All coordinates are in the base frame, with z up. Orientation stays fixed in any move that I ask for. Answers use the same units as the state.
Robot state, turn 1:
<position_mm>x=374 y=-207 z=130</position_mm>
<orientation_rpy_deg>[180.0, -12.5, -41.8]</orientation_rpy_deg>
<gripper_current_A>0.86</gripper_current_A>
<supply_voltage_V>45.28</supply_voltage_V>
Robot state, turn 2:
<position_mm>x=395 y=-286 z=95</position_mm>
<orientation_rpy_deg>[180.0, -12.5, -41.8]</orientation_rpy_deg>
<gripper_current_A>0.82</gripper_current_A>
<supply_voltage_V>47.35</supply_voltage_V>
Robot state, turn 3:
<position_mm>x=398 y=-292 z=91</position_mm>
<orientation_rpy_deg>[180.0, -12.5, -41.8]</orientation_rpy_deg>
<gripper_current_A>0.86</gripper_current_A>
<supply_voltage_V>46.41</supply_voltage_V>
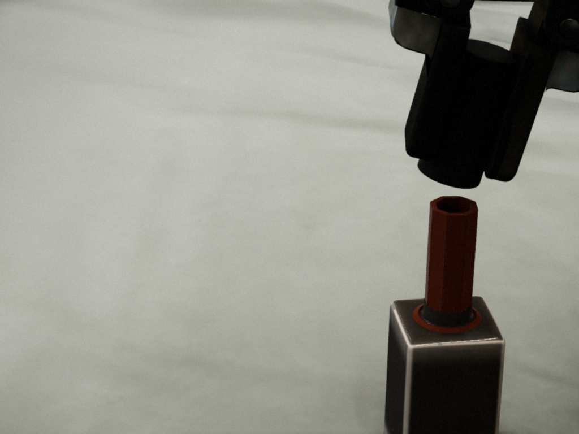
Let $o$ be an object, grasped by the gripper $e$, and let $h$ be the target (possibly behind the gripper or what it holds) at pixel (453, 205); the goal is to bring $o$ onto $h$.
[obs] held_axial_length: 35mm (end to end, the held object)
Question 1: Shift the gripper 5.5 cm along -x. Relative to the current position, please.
x=-55 y=0 z=0

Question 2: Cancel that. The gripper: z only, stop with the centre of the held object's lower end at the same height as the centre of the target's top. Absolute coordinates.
x=398 y=-292 z=84
